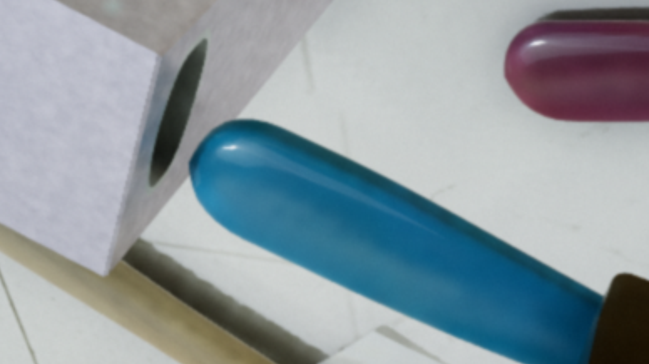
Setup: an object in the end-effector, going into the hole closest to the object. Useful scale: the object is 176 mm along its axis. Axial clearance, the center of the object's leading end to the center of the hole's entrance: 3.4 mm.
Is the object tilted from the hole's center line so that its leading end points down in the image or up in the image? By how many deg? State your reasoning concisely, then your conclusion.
Leading end at (194, 155)
50 mm back along its center line: (498, 306)
If it were straight, that would be at (494, 311)
The difference has a component of 6.5 px up in the image
At about 6.79 px/mm, that's 6.5 / 6.79 = 1.0 mm
Its tail end leans asin(1.0 / 50) = 1° that way, so its leading end points down in the image
=> Down, 1°
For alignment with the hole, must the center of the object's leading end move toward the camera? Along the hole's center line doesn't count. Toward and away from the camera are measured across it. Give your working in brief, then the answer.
Leading end at (194, 155), hole at (176, 117)
Gap along the axis ≈ 3.4 mm
Pushed straight in, it lands at (174, 144)
Its miss has a component of 11.5 px away from the camera
Scale that way ≈ 1.59 px/mm
Offset = 11.5 / 1.59 = 7.2 mm
=> Yes
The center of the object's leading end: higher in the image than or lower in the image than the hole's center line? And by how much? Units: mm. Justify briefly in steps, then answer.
Leading end at (194, 155), hole at (176, 117)
Gap along the axis ≈ 3.4 mm
Pushed straight in, it lands at (174, 144)
Its miss has a component of 24.8 px down in the image
Scale that way ≈ 6.91 px/mm
Offset = 24.8 / 6.91 = 3.6 mm
=> Lower, 3.6 mm
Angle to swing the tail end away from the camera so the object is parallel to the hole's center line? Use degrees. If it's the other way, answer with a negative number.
+3
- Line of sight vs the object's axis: 75°
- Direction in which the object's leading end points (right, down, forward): [-0.89, -0.45, 0.04]
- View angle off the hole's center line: 77°
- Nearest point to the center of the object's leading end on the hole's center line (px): (197, 128)
